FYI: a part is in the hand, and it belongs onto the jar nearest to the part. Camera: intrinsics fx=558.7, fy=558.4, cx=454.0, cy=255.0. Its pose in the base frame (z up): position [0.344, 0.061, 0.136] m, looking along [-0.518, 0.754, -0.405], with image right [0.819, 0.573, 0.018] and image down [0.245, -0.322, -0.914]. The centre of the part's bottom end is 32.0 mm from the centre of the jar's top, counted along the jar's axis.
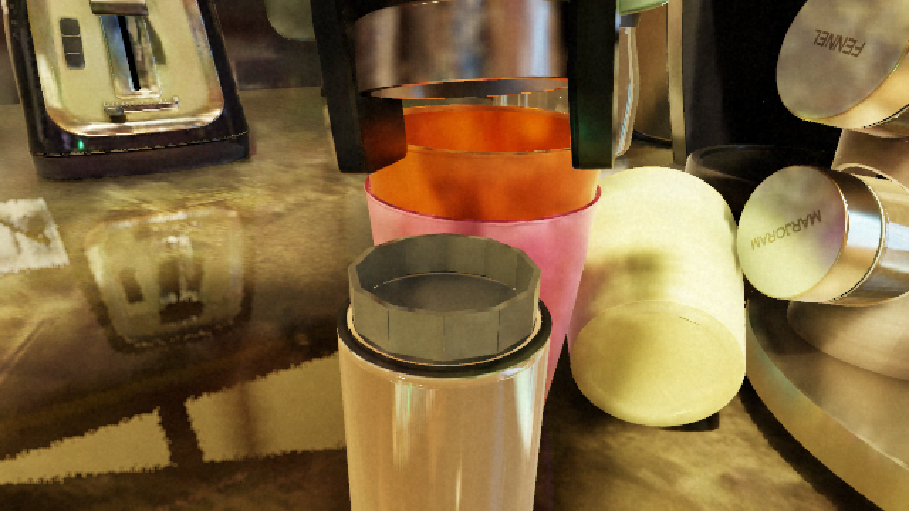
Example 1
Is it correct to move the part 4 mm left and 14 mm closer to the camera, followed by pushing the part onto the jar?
Not yet. Tilt the part's top 4° right and 12° closer to the camera, pivoting on its bottom. Then make that move, and slide it straight on.
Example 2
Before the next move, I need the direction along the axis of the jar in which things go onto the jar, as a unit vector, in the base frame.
[0.00, 0.00, -1.00]
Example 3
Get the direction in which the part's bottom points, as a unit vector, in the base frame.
[0.17, -0.13, -0.98]
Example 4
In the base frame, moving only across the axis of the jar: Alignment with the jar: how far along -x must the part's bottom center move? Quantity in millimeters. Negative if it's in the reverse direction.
-4
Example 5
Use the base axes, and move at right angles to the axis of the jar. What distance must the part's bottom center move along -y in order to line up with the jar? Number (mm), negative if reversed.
14
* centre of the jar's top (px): [444, 268]
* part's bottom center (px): [470, 90]
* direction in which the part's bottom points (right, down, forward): [0.05, 0.98, 0.21]
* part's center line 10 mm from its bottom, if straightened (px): [471, 35]
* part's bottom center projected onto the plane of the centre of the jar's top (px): [466, 241]
